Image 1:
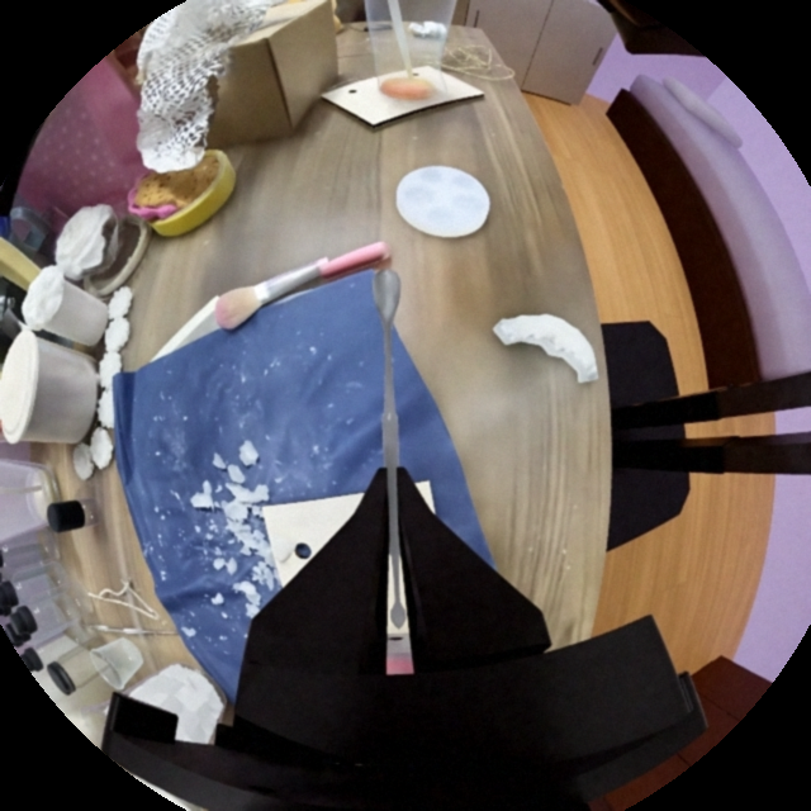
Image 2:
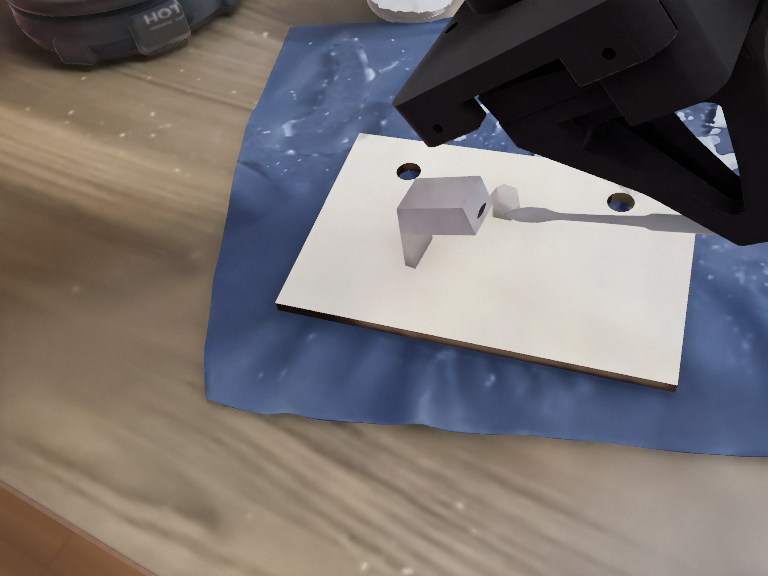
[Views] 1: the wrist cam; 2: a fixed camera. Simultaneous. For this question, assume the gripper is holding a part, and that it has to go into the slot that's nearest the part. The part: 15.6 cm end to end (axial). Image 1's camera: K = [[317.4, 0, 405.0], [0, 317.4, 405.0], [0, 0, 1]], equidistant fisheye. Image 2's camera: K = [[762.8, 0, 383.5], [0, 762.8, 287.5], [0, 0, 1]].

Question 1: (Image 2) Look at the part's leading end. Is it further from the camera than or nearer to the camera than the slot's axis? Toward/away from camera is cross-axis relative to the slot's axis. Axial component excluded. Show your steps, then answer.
Image 2: leading end at (502, 213), slot at (481, 210)
Image 1: leading end at (398, 629), slot at (395, 638)
Let g be the gap along the axis, d the offset away from image 2's camera, and s the offset downward in image 2
s ≈ 0.9 mm
In image 2 it looks 7.3 mm out along the axis: 0.86 g + 0.5 d = 7.3
In image 1 it looks 2.0 mm across the axis (right is positive): -0.69 d + 0.72 s = 2.0
Solving: g = 9.6 mm, d = -2.0 mm
Final answer: nearer

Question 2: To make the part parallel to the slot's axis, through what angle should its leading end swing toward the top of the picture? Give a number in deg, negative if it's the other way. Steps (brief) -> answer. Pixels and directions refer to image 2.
Leading end at (502, 213)
50 mm back along its center line: (650, 222)
If it were straight, that would be at (649, 212)
The difference has a component of 10.8 px toward the bottom of the picture
At about 3.29 px/mm, that's 10.8 / 3.29 = 3.3 mm
Its back end leans asin(3.3 / 50) = 4° that way, so its leading end points toward the top of the picture
Final answer: -4

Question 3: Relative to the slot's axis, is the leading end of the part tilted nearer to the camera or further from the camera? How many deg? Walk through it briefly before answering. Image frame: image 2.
If it were straight, the part would be seen about 61° from end-on
It's seen about 64° from end-on
Its back end leans 64 - 61 = 3° further from the camera, so its leading end points nearer to the camera
Final answer: nearer, 3°
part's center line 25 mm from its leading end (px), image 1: (397, 595)
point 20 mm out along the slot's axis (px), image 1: (393, 616)
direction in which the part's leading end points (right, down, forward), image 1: [0.02, 0.99, 0.17]
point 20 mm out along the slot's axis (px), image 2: (533, 210)
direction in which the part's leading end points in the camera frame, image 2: [-0.82, -0.12, 0.57]
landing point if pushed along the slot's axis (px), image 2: (478, 213)
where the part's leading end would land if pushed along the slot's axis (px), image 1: (399, 639)
